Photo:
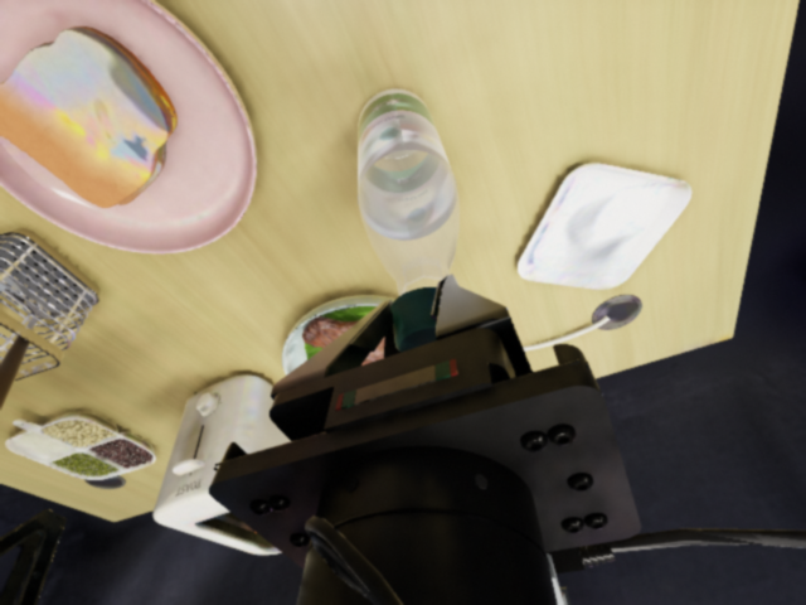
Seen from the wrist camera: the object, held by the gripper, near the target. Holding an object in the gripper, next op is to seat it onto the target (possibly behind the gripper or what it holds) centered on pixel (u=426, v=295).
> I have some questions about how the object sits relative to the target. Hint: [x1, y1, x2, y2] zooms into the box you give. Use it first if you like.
[340, 260, 470, 390]
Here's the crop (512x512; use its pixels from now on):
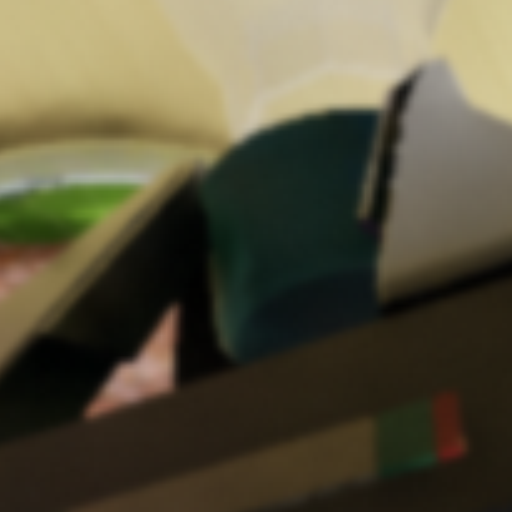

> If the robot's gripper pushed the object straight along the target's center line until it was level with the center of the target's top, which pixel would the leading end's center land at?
(326, 144)

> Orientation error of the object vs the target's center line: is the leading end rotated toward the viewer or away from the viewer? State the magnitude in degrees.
Toward, 11 degrees

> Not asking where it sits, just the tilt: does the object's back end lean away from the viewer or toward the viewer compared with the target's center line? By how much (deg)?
Away, 11 degrees

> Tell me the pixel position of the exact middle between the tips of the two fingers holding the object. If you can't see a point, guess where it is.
(336, 166)

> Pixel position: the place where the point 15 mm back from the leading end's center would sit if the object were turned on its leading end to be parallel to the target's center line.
(351, 289)

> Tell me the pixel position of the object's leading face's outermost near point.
(319, 111)

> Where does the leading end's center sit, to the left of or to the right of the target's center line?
Left

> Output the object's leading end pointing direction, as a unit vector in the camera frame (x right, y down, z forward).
[-0.10, -0.81, 0.58]

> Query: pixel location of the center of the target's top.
(339, 141)

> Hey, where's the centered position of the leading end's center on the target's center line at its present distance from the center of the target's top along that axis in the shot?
(348, 190)

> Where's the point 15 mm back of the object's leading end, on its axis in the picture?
(353, 305)

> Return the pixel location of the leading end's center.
(335, 193)
